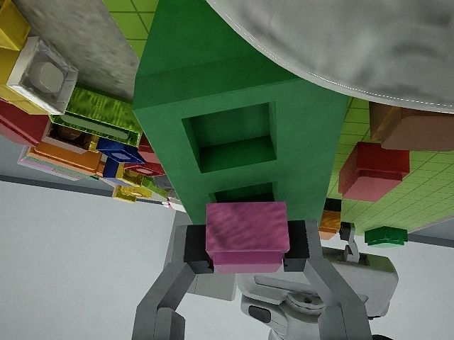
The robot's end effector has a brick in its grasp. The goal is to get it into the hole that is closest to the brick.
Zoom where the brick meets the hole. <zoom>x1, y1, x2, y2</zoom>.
<zoom>130, 80, 340, 290</zoom>
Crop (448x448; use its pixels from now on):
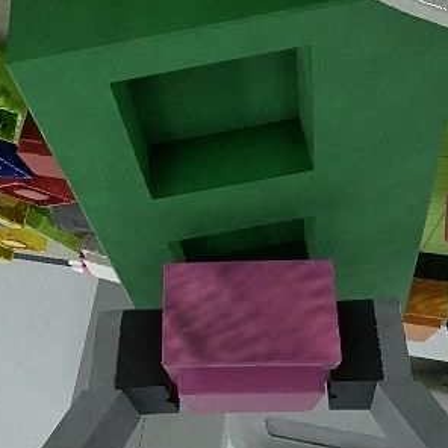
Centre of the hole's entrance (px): x=247, y=265
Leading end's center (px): x=246, y=285
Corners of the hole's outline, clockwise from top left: x=167, y=242, x=315, y=215, x=316, y=285, x=191, y=307
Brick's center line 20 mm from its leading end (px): x=250, y=383
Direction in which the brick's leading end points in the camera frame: [-0.01, -0.90, 0.43]
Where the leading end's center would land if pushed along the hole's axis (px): x=238, y=238
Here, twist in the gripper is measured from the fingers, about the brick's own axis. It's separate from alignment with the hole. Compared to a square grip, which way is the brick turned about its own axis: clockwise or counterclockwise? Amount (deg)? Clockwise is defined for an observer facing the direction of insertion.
Clockwise, 5 degrees
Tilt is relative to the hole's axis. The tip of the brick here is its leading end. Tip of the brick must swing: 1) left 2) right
1
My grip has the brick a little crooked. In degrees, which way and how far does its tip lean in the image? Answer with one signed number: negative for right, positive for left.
-8°
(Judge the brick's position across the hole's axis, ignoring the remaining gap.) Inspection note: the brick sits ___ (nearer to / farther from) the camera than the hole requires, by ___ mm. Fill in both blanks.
Nearer to, 12.5 mm
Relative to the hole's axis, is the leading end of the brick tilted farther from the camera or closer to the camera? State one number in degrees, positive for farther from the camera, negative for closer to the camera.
-10
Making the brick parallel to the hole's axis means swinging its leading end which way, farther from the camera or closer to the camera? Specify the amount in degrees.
Farther, 10 degrees
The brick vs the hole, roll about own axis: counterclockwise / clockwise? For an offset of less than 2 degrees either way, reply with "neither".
Clockwise
